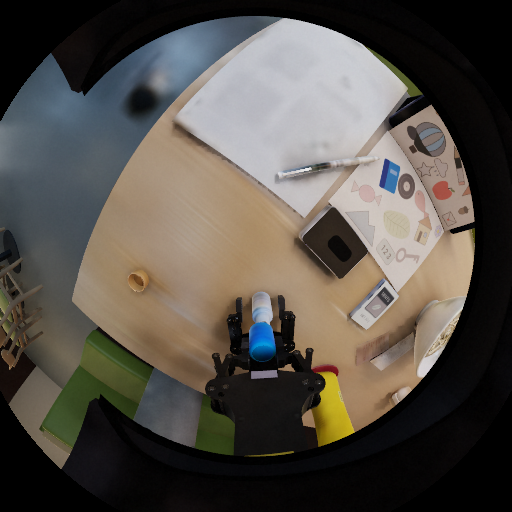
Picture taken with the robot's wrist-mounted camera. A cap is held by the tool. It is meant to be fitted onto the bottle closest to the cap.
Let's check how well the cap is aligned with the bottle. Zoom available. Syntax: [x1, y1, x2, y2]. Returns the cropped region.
[200, 290, 300, 390]
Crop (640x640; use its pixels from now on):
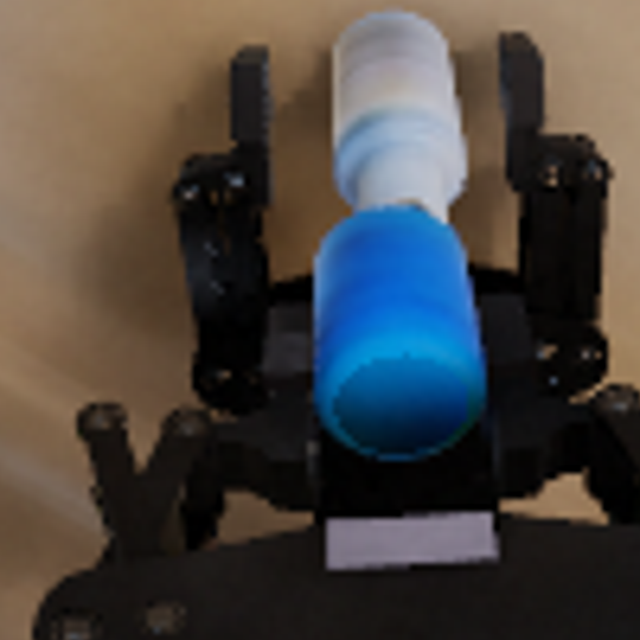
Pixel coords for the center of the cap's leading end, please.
(390, 268)
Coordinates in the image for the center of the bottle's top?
(405, 226)
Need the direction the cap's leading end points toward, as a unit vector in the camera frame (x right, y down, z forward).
[-0.02, -0.21, 0.98]
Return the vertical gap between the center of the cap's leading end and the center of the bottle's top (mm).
19.3
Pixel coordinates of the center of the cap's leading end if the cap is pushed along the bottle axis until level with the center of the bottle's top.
(385, 199)
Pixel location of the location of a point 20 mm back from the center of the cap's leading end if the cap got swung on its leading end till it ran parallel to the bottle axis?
(396, 350)
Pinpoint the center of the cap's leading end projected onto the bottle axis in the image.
(411, 296)
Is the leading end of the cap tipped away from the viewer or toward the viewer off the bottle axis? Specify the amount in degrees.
8° away
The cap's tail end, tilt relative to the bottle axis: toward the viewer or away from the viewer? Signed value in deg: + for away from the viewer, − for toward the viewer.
-8
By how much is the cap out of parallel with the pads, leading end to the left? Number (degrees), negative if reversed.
0
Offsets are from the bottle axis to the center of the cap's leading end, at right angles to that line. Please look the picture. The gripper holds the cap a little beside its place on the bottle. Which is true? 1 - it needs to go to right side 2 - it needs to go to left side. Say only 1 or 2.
1
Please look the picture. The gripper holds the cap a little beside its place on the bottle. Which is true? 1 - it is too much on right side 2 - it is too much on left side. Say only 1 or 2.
2
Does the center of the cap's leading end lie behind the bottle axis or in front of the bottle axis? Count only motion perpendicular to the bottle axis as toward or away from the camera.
in front
